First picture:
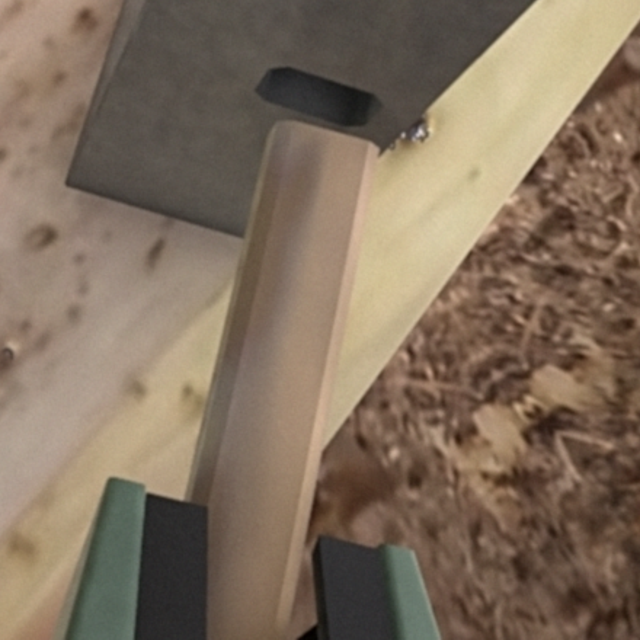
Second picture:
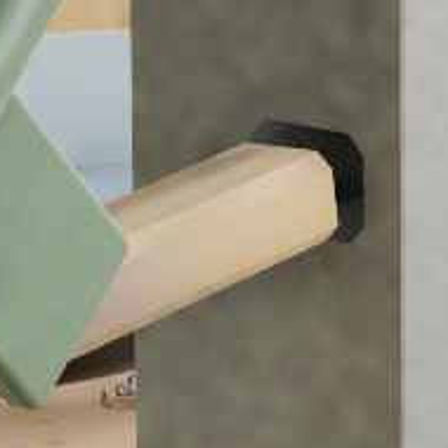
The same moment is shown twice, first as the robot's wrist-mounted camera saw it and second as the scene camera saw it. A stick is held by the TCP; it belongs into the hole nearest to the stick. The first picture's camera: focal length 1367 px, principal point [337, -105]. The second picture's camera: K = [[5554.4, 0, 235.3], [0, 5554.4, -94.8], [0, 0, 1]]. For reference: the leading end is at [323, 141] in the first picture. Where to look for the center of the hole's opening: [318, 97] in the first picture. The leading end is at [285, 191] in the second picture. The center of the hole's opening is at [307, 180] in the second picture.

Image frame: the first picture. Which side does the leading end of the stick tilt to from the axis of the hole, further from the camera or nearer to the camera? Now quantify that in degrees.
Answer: Nearer, 5 deg

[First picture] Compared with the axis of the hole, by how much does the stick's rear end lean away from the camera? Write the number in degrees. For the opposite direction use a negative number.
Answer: 5

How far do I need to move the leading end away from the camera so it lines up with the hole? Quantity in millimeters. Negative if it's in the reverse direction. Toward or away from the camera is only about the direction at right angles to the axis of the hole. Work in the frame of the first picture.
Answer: 0
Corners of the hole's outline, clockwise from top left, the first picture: [273, 61], [389, 99], [359, 131], [249, 96]
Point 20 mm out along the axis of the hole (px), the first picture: [289, 228]
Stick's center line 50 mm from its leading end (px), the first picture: [243, 519]
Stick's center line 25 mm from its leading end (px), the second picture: [150, 252]
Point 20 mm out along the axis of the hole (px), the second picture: [198, 214]
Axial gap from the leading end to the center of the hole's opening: 6 mm
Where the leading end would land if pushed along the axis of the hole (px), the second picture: [320, 180]
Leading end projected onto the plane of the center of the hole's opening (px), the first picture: [332, 100]
